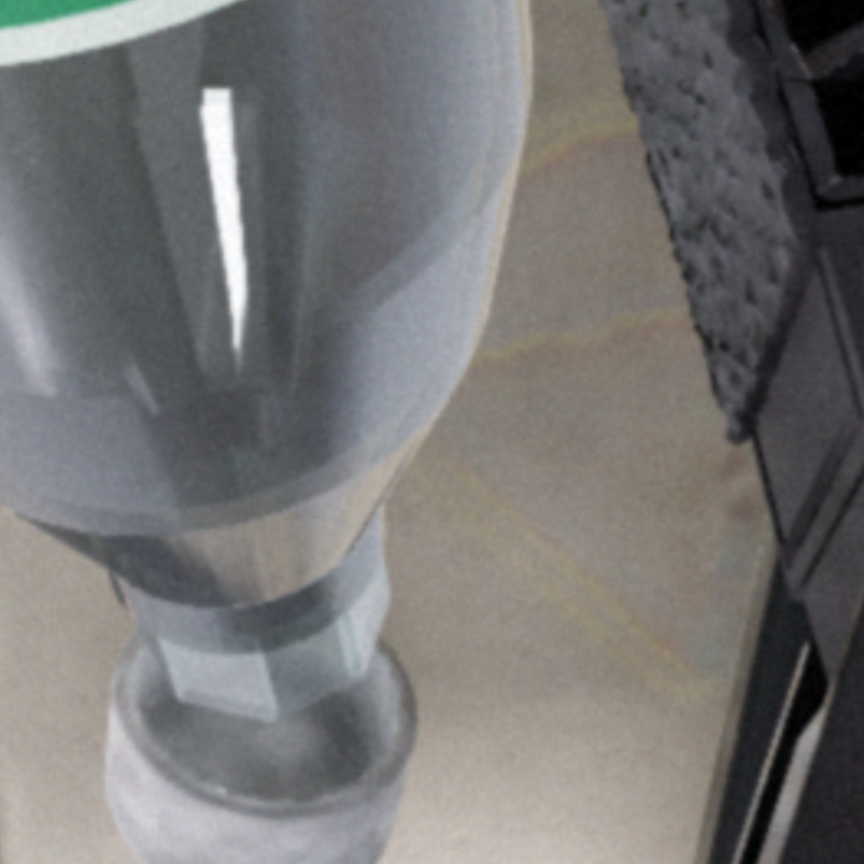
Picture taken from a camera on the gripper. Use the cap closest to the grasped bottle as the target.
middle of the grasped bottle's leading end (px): [262, 613]
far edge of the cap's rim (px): [281, 594]
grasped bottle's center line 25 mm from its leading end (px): [219, 447]
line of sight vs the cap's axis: 40°
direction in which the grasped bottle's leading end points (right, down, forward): [0.25, 0.68, 0.69]
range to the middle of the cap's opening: 19.9 cm
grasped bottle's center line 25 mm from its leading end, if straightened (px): [293, 421]
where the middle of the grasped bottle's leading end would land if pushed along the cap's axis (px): [255, 661]

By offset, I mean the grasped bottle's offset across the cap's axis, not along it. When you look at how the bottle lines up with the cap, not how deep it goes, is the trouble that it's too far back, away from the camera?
Yes

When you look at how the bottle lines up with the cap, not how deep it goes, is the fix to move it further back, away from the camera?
No

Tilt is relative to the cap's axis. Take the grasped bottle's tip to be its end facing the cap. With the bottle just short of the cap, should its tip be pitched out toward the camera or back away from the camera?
Out toward the camera

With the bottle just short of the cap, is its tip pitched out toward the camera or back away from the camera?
Back away from the camera

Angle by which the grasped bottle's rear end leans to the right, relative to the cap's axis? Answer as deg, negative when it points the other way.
-13
